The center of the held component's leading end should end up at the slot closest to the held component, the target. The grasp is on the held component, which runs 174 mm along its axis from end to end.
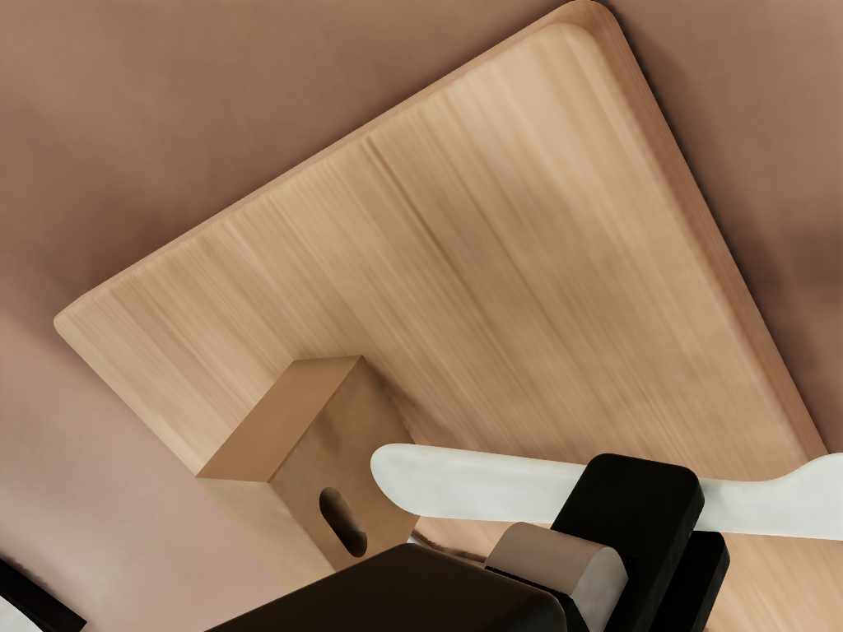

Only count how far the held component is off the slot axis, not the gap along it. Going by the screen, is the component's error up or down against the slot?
The error is up on the screen.
